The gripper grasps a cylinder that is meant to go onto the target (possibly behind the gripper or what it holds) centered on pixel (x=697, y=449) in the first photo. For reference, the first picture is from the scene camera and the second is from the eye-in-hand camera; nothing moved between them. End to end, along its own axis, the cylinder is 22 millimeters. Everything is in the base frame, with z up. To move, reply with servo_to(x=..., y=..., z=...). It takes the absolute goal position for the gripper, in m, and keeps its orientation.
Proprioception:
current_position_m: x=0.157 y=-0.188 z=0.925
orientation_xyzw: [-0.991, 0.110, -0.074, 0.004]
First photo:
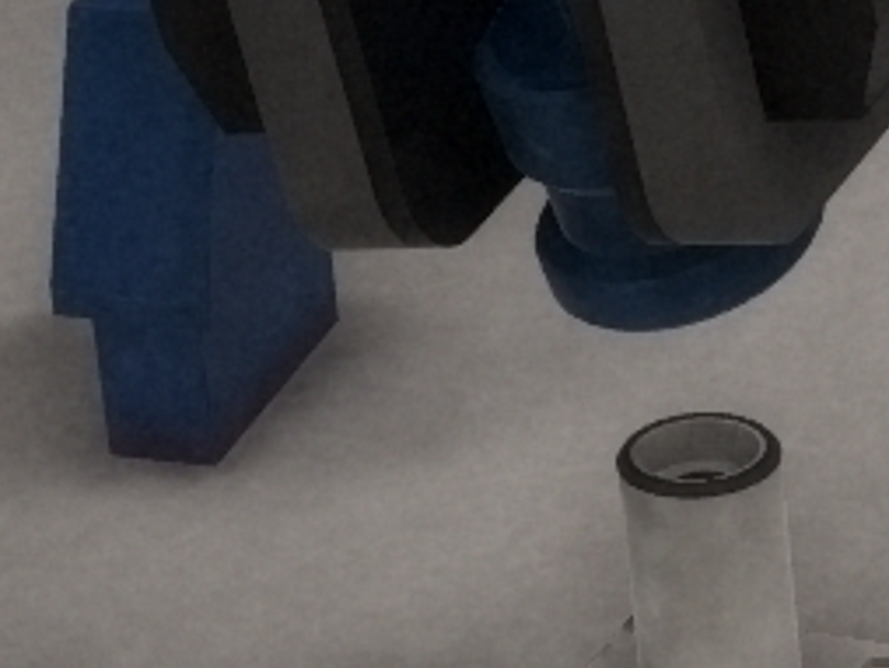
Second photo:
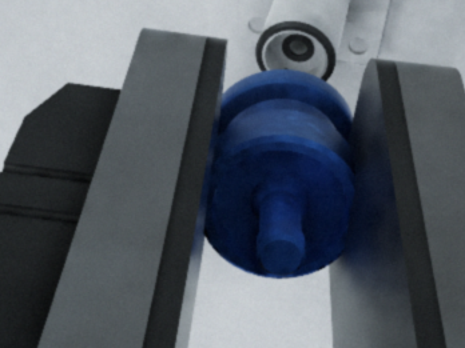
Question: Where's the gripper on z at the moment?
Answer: 0.925 m
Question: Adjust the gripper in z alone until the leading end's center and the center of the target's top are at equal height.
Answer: servo_to(x=0.157, y=-0.188, z=0.915)
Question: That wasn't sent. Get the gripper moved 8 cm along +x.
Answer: servo_to(x=0.237, y=-0.188, z=0.925)
